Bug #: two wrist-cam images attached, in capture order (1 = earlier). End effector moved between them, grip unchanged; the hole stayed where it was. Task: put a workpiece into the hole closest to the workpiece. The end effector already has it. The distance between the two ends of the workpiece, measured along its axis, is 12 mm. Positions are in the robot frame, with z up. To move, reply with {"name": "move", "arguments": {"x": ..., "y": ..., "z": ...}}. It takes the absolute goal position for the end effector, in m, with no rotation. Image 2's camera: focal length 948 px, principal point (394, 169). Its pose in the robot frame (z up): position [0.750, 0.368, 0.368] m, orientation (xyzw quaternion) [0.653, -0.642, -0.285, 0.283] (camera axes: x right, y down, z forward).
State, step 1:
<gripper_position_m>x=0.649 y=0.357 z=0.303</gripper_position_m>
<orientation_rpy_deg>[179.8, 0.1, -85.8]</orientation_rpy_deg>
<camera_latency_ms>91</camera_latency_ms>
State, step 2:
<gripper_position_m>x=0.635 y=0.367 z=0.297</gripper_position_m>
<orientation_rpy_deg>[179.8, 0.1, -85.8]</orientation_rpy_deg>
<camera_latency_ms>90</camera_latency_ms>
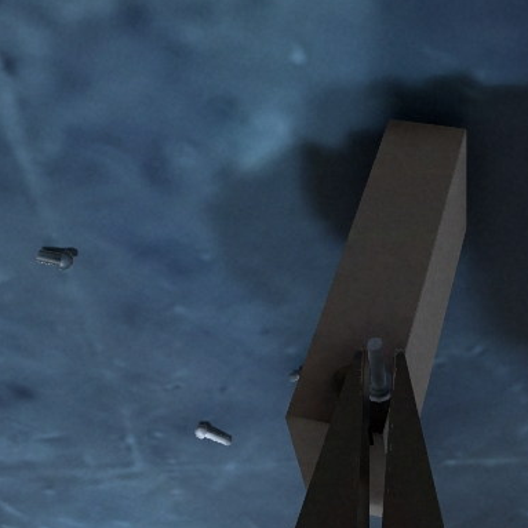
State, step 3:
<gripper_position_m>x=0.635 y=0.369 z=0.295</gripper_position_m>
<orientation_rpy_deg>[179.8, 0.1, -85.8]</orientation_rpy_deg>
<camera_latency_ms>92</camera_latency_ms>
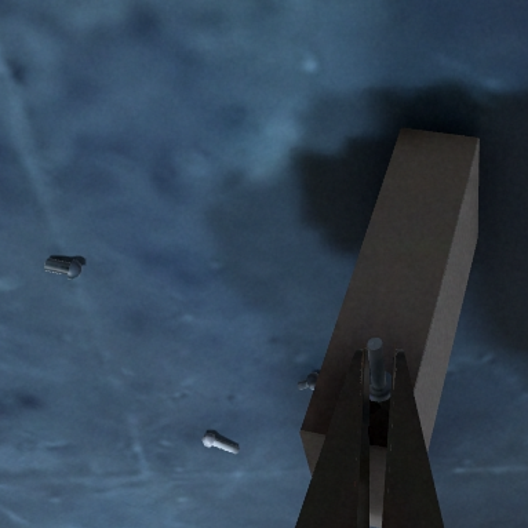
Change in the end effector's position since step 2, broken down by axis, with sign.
x=0.000 y=0.002 z=-0.002
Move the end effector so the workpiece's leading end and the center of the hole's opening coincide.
{"name": "move", "arguments": {"x": 0.634, "y": 0.371, "z": 0.295}}
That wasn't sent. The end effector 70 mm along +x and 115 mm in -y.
{"name": "move", "arguments": {"x": 0.705, "y": 0.254, "z": 0.295}}
